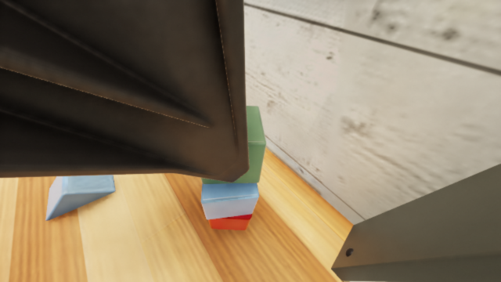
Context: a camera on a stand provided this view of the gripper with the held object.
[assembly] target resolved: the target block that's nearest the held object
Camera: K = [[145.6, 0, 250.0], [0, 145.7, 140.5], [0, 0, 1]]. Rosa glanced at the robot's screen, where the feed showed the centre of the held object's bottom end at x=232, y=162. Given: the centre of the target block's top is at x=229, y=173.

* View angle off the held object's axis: 39°
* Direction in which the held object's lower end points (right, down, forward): [-0.06, 0.74, 0.67]
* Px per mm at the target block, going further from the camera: 1.6
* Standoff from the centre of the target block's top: 1.9 mm
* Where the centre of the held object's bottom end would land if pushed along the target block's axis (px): x=232, y=163

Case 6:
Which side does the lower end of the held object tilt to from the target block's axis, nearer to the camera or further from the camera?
Nearer

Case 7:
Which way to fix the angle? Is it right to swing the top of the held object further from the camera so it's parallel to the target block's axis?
No

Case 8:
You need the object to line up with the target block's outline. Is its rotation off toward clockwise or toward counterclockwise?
It's off toward clockwise.

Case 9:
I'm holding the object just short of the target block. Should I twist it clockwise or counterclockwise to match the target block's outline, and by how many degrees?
Counterclockwise, 5 degrees.

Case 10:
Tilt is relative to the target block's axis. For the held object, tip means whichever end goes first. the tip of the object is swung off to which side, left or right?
right

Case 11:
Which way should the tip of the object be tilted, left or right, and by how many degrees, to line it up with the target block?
Left, 4 degrees

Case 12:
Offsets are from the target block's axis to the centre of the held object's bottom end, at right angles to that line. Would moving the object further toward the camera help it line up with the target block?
Yes

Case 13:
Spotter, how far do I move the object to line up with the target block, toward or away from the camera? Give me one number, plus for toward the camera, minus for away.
+6.3 mm

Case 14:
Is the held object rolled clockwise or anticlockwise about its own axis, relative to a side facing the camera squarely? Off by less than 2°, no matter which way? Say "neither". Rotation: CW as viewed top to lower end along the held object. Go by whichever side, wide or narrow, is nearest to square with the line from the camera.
Clockwise
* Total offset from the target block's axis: 6.4 mm
